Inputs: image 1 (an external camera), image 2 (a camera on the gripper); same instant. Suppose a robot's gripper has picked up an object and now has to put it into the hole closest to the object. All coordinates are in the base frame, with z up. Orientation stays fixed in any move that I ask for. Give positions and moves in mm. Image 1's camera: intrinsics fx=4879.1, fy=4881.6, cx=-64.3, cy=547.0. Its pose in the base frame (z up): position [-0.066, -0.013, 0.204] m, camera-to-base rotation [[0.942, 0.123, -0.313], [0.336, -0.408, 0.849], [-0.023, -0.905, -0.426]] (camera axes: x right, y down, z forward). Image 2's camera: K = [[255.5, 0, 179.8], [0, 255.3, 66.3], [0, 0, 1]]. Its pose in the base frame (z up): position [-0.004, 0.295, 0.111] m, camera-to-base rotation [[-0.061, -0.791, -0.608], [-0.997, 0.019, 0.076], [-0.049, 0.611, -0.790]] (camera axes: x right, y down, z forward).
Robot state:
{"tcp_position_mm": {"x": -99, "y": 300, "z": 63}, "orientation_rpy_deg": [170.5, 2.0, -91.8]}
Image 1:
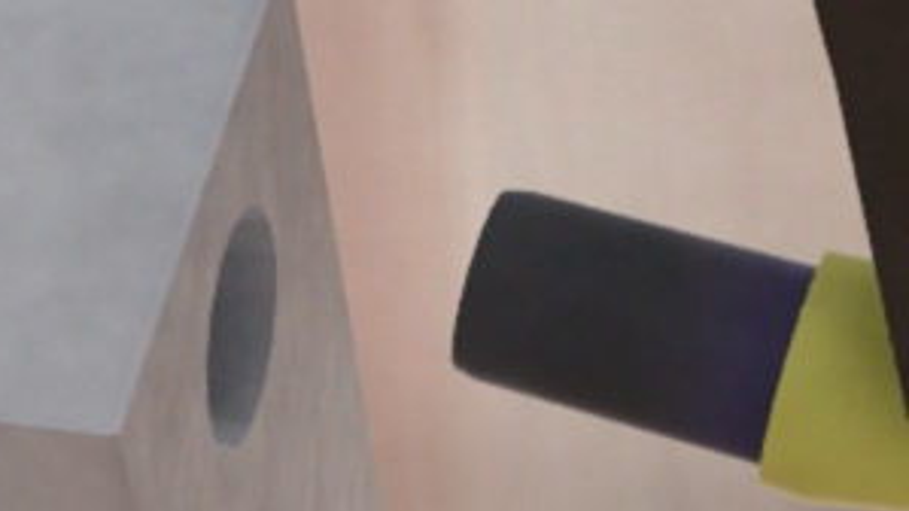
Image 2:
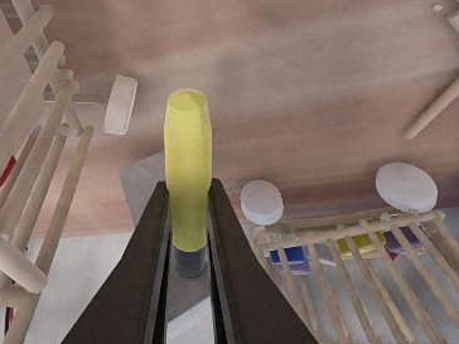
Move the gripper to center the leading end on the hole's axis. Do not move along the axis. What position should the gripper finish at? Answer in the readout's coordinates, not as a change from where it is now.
{"x": -99, "y": 301, "z": 57}
